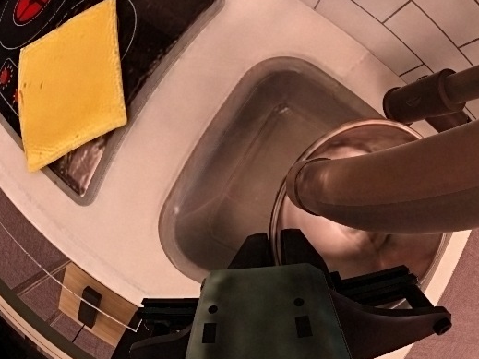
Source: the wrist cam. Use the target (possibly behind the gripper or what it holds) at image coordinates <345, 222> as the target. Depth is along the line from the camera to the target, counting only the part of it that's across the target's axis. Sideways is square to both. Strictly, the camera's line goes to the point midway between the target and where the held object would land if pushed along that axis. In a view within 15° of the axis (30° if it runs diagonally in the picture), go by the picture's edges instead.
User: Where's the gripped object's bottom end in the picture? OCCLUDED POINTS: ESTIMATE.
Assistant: [339, 210]

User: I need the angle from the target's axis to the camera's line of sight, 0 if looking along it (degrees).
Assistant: 28°

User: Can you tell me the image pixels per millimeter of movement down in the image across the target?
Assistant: 1.3

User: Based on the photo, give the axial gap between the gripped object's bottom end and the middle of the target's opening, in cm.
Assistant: 1.21 cm

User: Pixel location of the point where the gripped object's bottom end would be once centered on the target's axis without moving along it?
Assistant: [352, 225]

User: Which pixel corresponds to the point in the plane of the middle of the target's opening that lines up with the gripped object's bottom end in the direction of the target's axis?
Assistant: [332, 207]

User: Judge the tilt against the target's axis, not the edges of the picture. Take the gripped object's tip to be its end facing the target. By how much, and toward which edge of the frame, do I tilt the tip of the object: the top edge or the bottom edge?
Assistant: 4° toward the bottom edge

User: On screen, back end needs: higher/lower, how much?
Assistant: Higher, 4°

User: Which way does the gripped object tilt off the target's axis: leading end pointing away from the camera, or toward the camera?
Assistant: Toward

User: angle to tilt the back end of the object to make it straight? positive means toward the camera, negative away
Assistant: +3°

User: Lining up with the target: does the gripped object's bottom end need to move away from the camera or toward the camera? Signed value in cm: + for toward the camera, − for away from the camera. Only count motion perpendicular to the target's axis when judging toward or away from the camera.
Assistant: -1.45

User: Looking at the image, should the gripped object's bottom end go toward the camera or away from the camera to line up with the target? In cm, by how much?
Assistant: Away, 1.45 cm
